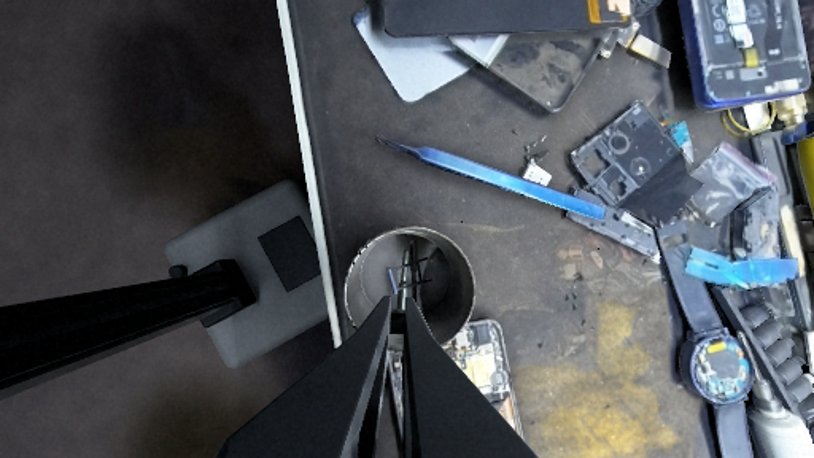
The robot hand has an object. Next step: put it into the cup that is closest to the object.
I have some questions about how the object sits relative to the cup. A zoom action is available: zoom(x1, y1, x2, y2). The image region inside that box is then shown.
zoom(240, 158, 540, 458)
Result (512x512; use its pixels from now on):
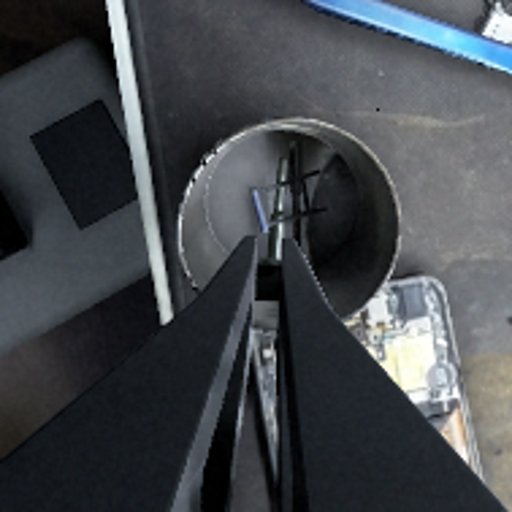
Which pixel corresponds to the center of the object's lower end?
(268, 275)
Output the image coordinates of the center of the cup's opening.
(290, 227)
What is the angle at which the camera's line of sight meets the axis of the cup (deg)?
10
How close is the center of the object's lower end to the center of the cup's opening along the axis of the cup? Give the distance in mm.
Unclear when looking along the axis: about 0 to 10 mm. A look from the side would help.
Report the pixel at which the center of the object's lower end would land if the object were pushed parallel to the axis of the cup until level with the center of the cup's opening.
(268, 274)
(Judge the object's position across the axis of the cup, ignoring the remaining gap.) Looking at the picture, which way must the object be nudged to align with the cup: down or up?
Up
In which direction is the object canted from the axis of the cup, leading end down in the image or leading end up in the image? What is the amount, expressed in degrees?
Hard to tell from this view: probably between 27° up and 7° down. I'd look again from closer, or from another side.
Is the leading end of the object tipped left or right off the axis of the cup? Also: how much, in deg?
Unclear from this view: probably between 20° left and 13° right. I'd look again from closer, or from another side.
